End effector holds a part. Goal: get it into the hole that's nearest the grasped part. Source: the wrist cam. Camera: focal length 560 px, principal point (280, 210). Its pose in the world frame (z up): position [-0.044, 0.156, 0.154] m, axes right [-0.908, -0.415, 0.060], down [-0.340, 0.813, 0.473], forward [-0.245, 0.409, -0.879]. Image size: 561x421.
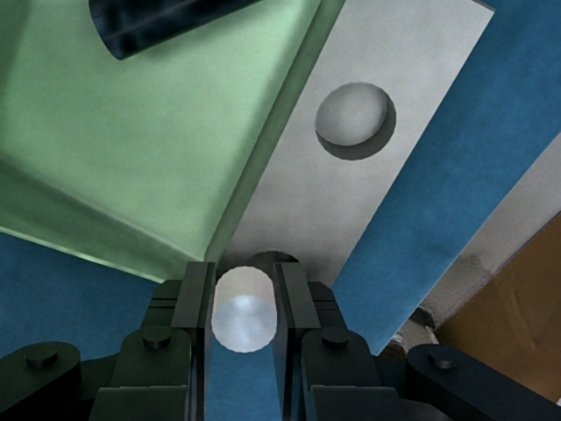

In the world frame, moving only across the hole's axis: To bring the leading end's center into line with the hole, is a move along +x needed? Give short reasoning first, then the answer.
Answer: Move right ≈ 7.0 mm, along [-0.90, -0.43, 0.00]
Move to the far side ≈ 0.4 mm, along [-0.43, 0.90, 0.00]
x: 7.0 × -0.9 + 0.4 × -0.43 = -6.5 mm
So: No
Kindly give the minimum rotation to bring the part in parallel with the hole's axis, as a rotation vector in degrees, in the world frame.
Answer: [-9, -4, 0]
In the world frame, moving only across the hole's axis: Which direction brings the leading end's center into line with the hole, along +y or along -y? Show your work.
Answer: Move right ≈ 7.0 mm, along [-0.90, -0.43, 0.00]
Move to the far side ≈ 0.4 mm, along [-0.43, 0.90, 0.00]
y: 7.0 × -0.43 + 0.4 × 0.9 = -2.6 mm
So: -y
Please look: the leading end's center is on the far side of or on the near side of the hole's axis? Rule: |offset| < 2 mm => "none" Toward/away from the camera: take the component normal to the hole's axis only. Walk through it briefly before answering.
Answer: Leading end at (245, 293), hole at (270, 281)
Gap along the axis ≈ 5.6 mm
Pushed straight in, it lands at (244, 281)
Its miss has a component of 1.1 px to the near side
Scale that way ≈ 3.02 px/mm
Offset = 1.1 / 3.02 = 0.4 mm
So: none
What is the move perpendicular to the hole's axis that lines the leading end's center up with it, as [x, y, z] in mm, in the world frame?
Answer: [-6.5, -2.7, 0.0]
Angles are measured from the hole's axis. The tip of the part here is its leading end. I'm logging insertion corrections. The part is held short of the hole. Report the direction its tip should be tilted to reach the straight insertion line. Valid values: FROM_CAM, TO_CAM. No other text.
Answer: TO_CAM
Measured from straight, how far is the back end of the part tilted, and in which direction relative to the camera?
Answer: 10°, toward the camera
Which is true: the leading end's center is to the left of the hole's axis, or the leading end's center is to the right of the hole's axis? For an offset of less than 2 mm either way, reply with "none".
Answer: Left
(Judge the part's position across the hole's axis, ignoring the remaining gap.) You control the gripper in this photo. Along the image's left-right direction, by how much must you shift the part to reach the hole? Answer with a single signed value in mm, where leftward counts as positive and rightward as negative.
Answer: -7.0 mm
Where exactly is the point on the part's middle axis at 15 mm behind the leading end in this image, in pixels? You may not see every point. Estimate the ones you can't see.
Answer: (245, 321)
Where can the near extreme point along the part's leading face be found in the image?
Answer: (243, 265)
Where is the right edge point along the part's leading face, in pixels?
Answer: (275, 291)
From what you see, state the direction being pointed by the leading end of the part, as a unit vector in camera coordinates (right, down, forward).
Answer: [-0.06, -0.31, 0.95]
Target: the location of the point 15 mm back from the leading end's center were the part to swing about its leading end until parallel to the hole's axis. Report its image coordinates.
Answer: (245, 331)
